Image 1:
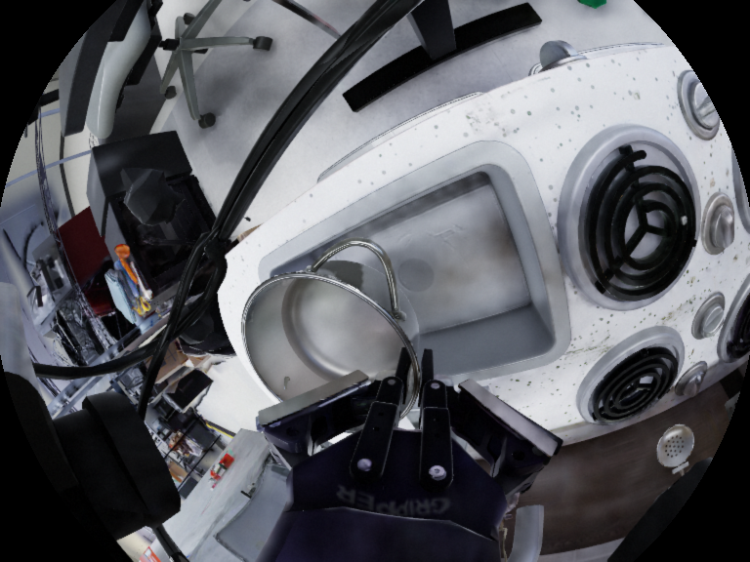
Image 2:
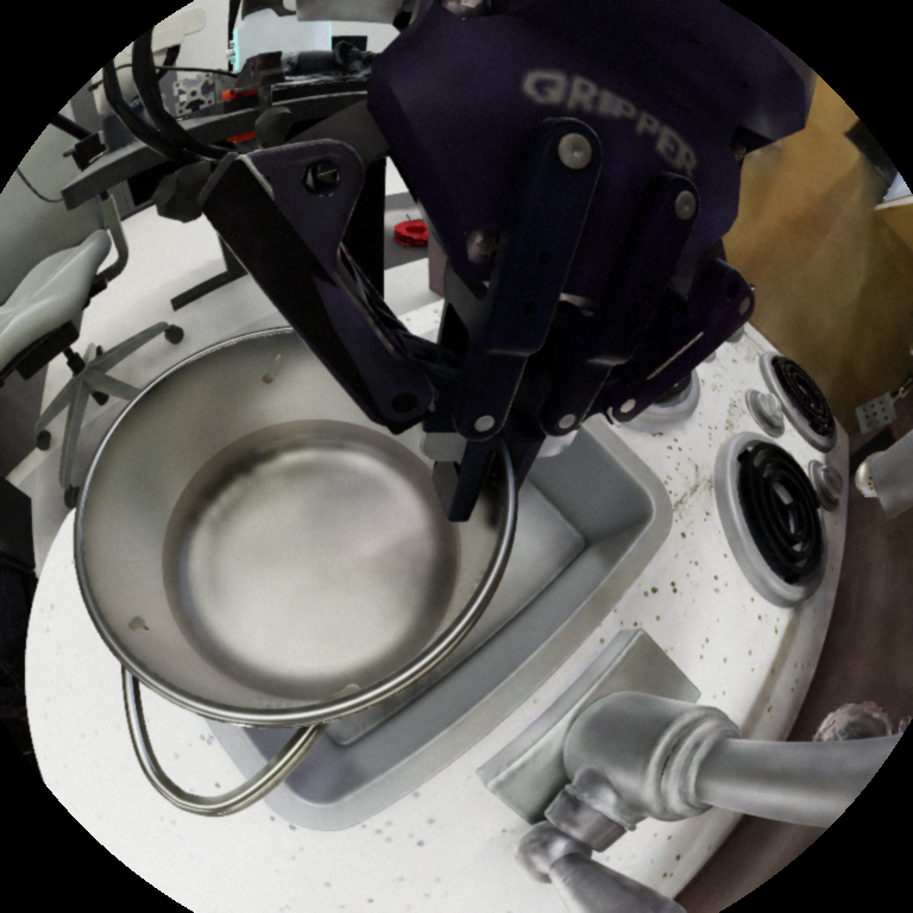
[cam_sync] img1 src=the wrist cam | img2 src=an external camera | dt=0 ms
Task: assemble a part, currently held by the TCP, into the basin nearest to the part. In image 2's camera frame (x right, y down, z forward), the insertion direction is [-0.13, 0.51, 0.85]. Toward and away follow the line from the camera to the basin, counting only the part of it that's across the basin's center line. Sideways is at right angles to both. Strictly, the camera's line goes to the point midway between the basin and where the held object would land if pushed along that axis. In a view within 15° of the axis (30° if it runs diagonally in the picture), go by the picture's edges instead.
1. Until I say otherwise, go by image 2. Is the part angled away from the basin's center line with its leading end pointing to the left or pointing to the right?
Left
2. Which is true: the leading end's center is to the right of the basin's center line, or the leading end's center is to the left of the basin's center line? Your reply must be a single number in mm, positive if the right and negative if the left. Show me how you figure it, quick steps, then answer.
Leading end at (308, 552), basin at (403, 522)
Gap along the axis ≈ 11.9 mm
Pushed straight in, it lands at (315, 560)
Its miss has a component of 96.3 px to the left
Scale that way ≈ 2.29 px/mm
Offset = 96.3 / 2.29 = 42.1 mm
Final answer: -42.1
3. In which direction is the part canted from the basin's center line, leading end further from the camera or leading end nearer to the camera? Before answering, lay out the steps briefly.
Leading end at (308, 552)
50 mm back along its center line: (277, 477)
If it were straight, that would be at (265, 502)
The difference has a component of 20.2 px further from the camera
At about 3.11 px/mm, that's 20.2 / 3.11 = 6.5 mm
Its rear end leans asin(6.5 / 50) = 7° that way, so its leading end points nearer to the camera
Final answer: Nearer
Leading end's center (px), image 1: (350, 325)
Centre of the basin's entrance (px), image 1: (401, 313)
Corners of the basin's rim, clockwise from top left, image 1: (263, 274), (502, 155), (557, 351), (346, 390)
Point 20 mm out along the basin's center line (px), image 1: (394, 328)
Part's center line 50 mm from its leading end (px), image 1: (326, 359)
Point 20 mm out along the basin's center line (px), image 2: (403, 504)
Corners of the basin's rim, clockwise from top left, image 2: (143, 515), (473, 328), (662, 505), (310, 816)
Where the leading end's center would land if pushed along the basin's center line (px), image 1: (356, 317)
